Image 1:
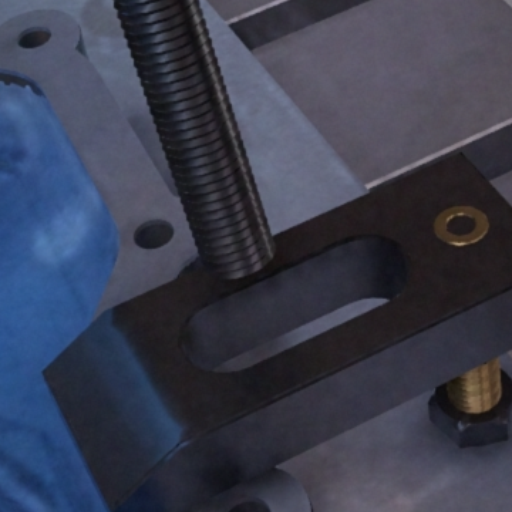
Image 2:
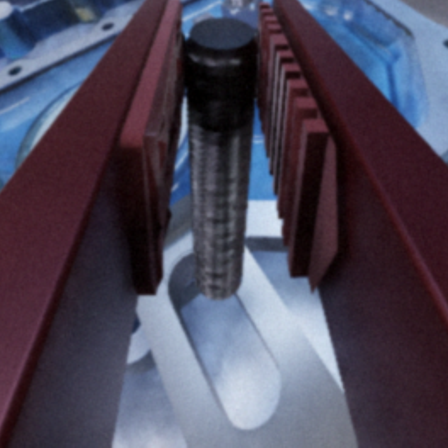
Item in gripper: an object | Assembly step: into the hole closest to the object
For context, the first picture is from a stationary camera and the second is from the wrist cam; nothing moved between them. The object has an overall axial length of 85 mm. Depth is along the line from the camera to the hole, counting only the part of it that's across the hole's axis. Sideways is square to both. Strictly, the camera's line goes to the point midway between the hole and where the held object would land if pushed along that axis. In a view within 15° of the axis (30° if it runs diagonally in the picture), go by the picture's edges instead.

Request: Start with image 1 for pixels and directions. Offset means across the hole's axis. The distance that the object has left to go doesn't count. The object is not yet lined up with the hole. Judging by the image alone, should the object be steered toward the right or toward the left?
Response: Toward the right
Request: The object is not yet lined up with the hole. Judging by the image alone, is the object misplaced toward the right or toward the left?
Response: Toward the left
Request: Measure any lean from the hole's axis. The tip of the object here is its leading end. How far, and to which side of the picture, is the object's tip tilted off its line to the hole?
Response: 5° to the right
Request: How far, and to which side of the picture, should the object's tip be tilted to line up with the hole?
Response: 5° to the left
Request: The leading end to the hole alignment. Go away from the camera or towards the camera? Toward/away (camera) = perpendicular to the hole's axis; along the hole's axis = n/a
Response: towards
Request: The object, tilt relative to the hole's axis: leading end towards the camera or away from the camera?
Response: towards
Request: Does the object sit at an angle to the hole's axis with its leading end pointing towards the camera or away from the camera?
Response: towards
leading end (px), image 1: (239, 256)
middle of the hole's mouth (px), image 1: (298, 300)
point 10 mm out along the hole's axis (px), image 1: (292, 266)
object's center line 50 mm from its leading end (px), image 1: (166, 33)
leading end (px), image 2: (218, 273)
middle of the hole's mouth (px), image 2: (218, 327)
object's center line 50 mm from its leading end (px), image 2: (220, 159)
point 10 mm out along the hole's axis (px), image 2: (212, 316)
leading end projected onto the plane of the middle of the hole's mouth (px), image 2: (224, 287)
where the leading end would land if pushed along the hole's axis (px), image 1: (247, 294)
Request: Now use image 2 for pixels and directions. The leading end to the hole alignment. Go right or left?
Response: left
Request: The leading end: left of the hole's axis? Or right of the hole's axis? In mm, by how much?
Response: right, 7.0 mm
